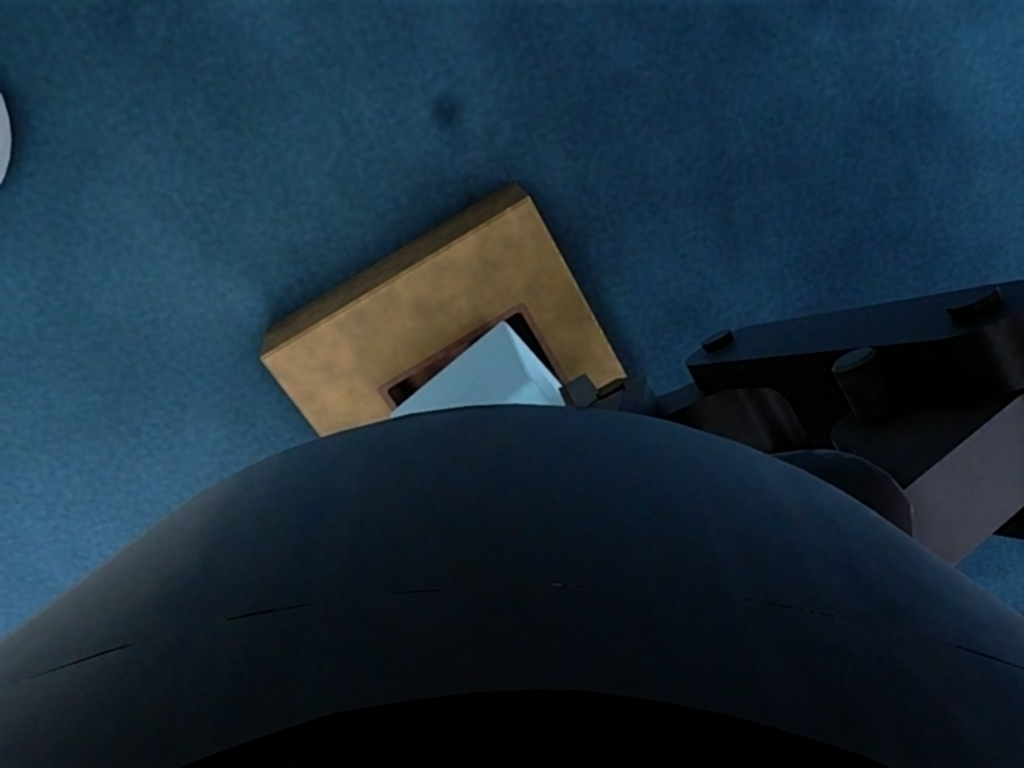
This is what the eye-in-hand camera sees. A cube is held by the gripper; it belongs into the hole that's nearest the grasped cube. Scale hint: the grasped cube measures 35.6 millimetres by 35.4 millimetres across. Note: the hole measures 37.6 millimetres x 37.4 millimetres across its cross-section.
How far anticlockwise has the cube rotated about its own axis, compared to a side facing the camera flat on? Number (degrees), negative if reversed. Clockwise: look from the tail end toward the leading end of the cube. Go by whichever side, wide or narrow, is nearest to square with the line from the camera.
+23

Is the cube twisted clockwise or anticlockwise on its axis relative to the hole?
Anticlockwise

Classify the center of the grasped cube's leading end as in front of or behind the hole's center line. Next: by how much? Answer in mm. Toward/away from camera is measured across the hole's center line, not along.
0.1 mm in front

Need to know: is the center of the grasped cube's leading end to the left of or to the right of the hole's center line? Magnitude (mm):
0.1 mm left
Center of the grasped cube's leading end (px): (492, 415)
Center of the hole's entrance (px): (490, 409)
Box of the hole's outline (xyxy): [385, 310, 588, 500]
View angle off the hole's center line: 27 deg
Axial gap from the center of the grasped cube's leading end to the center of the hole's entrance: 3.8 mm
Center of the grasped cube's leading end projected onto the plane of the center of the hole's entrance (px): (489, 409)
